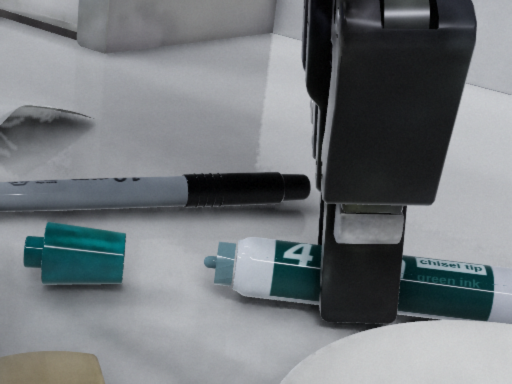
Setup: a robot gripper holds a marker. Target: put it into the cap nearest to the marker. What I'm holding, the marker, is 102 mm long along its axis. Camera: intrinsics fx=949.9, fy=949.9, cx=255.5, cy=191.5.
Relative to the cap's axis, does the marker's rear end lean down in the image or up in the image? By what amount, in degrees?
3° down

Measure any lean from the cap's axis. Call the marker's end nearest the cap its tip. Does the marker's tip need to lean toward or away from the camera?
It needs to lean toward the camera.

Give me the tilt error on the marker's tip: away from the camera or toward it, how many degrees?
Away from the camera, 5°
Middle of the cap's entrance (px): (124, 258)
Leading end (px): (203, 261)
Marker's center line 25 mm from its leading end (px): (288, 271)
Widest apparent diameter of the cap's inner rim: 46 px
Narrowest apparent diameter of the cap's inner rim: 1 px
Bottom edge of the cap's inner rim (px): (122, 281)
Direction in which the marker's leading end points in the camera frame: [-0.99, -0.12, -0.02]
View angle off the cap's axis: 89°
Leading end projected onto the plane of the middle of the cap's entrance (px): (124, 255)
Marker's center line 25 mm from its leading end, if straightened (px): (288, 267)
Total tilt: 6°
